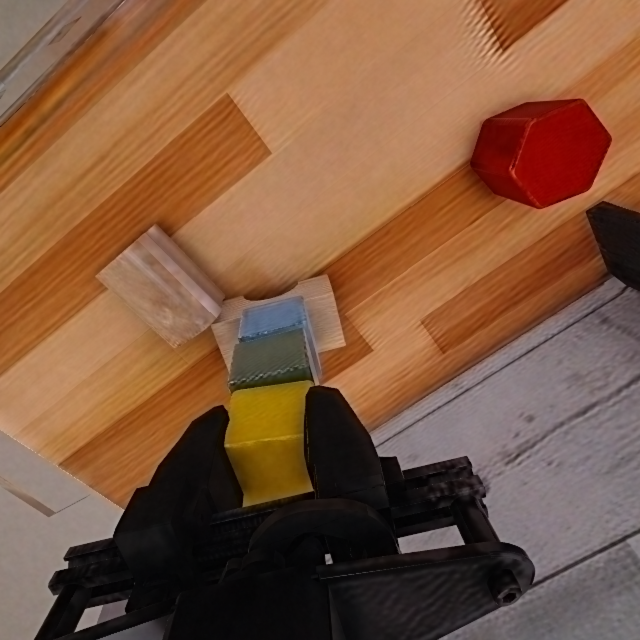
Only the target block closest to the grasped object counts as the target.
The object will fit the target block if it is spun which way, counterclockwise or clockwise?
counterclockwise
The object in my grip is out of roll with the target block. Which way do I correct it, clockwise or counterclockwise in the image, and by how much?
Counterclockwise, by 6°.
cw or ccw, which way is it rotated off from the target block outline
cw
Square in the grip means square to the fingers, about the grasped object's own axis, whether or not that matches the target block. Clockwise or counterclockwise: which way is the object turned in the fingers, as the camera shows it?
clockwise
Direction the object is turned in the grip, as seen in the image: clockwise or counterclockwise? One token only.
clockwise
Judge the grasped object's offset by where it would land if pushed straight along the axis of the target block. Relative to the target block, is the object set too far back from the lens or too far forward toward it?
Too far back from the lens, 3.7 mm.
